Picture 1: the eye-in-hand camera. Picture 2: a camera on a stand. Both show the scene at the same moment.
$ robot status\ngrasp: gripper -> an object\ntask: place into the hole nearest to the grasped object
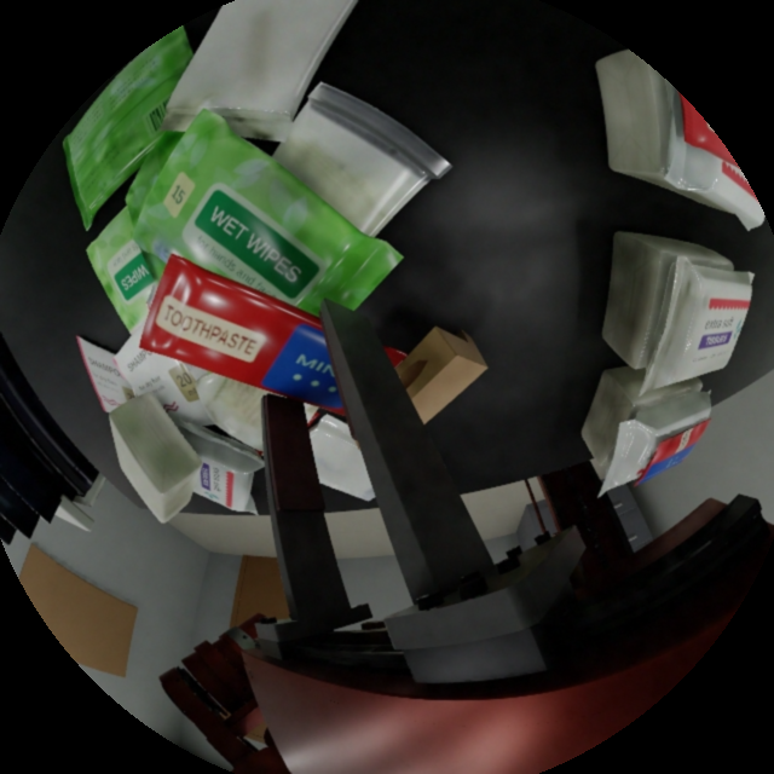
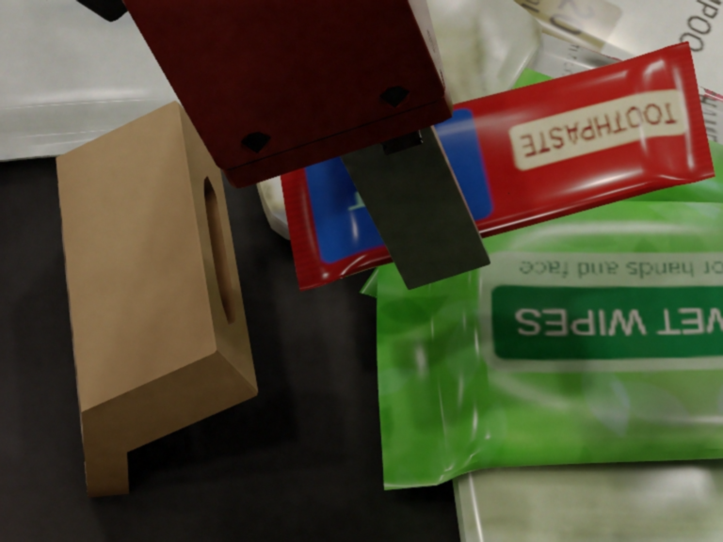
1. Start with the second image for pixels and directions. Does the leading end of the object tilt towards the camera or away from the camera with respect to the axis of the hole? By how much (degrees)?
10 degrees towards
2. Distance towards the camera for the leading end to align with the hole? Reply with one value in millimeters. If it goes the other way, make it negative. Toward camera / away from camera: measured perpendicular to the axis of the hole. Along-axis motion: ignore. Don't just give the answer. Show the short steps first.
The second image: leading end at [286, 217], hole at [218, 249]
The first image: leading end at [375, 388], hole at [395, 390]
Let g be the gap along the axis, d the offset away from the second image's camera, and s the offset downward in the second image
s ≈ 0.0 mm
In the second image it looks 18.1 mm out along the axis: 0.95 g + 0.3 d = 18.1
In the first image it looks 9.6 mm out along the axis: 0.67 g + 0.75 d - 0.02 s = 9.6
Solving: g = 20.9 mm, d = -5.9 mm
Final answer: -5.9
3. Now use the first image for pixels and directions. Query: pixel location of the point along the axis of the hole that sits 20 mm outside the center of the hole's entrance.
[368, 386]
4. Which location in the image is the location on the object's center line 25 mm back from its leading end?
[329, 372]
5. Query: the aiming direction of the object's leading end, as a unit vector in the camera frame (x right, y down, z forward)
[0.76, 0.28, 0.59]
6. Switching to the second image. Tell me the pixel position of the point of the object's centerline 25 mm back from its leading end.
[384, 190]
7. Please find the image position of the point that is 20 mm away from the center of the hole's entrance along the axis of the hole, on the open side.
[289, 216]
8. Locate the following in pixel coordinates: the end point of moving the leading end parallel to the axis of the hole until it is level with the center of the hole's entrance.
[212, 251]
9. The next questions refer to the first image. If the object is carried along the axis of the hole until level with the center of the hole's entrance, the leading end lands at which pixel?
[403, 392]
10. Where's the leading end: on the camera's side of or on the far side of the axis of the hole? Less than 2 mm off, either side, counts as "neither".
camera's side
